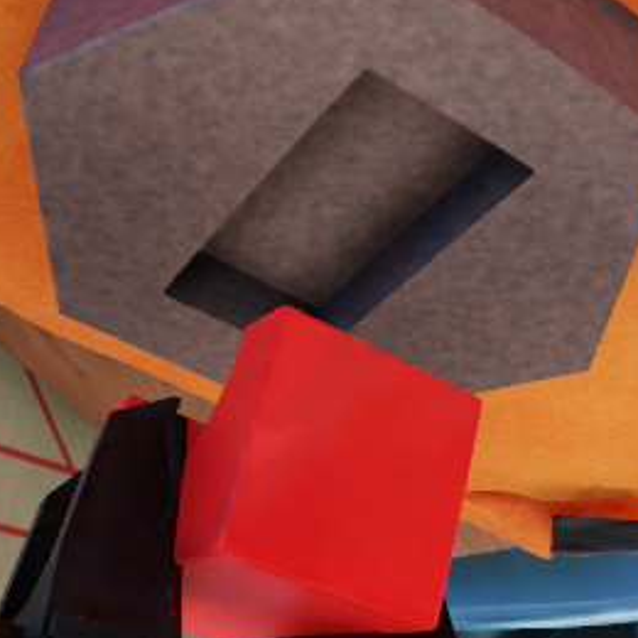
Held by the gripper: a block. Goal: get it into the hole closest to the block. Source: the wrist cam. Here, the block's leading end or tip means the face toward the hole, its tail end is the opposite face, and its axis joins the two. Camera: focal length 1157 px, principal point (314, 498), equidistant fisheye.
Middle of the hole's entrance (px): (334, 234)
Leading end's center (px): (273, 402)
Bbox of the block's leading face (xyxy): [106, 300, 487, 470]
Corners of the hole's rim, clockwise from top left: (366, 66), (536, 171), (310, 363), (161, 293)
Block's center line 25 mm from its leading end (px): (227, 575)
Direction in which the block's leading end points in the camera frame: [0.23, -0.93, 0.28]
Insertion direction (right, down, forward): [0.09, -0.85, 0.51]
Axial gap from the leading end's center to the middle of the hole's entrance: 31 mm
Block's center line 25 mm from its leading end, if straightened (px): (251, 563)
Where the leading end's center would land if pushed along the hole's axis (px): (296, 238)
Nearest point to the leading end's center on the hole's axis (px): (315, 399)

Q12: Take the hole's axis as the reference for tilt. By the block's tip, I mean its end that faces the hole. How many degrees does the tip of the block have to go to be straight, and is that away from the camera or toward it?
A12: 14.7°, away from the camera

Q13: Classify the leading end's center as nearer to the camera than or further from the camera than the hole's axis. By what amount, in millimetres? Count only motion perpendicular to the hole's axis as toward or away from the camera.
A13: Further, 2 mm

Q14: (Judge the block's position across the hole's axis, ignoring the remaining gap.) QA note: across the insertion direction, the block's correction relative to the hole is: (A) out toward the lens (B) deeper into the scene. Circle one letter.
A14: A

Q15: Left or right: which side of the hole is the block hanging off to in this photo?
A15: left

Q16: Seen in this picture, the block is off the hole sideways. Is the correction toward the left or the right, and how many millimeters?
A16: Toward the right, 6 mm

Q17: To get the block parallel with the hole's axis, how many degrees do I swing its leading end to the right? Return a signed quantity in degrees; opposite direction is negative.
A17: -7.0

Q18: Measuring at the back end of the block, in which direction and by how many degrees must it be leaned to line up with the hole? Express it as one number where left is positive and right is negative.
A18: -7.0°
